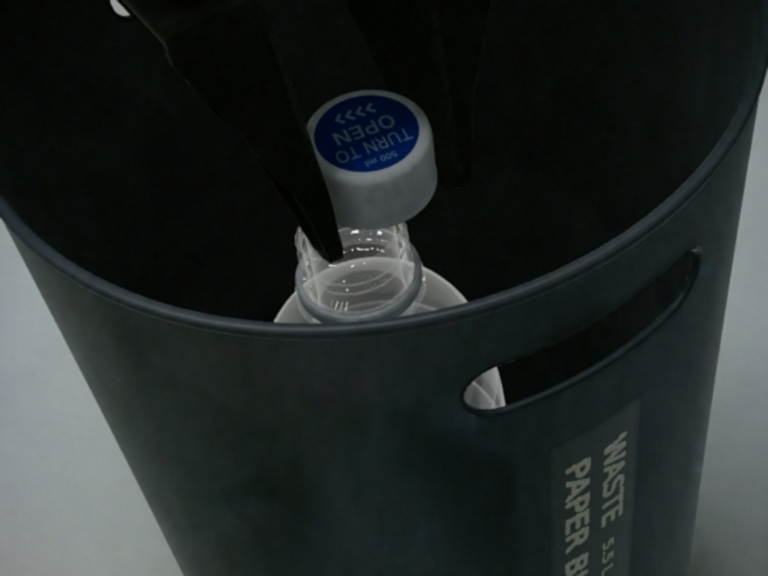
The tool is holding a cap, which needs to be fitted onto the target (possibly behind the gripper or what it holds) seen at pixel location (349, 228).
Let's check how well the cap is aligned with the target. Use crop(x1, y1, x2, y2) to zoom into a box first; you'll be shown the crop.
crop(250, 70, 530, 350)
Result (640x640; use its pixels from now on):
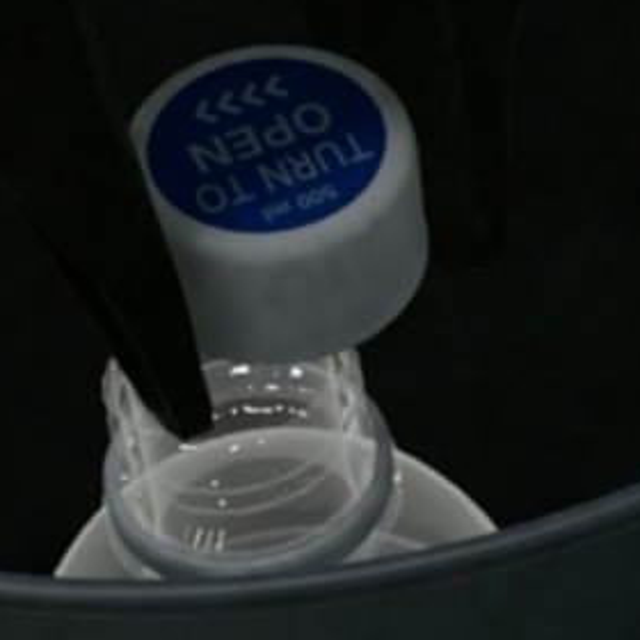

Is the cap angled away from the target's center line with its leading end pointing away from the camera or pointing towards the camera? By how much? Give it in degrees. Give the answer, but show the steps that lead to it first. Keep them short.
If it were straight, the cap would be seen about 46° from end-on
It's seen about 42° from end-on
Its top leans 46 - 42 = 4° towards the camera, so its leading end points away from the camera
=> Away, 4°

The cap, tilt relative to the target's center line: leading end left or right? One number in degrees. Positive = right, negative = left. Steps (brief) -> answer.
Leading end at [279, 252]
10 mm back along its center line: [271, 187]
If it were straight, that would be at [267, 183]
The difference has a component of 3.0 px right
At about 9.76 px/mm, that's 3.0 / 9.76 = 0.3 mm
Its top leans asin(0.3 / 10) = 2° that way, so its leading end points left
=> -2

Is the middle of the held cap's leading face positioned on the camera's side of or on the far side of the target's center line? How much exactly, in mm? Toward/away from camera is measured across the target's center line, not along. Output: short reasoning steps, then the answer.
Leading end at [279, 252], target at [227, 362]
Gap along the axis ≈ 8.3 mm
Pushed straight on, it lands at [288, 308]
Its miss has a component of 42.6 px away from the camera
Scale that way ≈ 6.77 px/mm
Offset = 42.6 / 6.77 = 6.3 mm
=> Far side, 6.3 mm

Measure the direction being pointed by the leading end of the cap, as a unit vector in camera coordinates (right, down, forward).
[0.08, 0.62, 0.78]
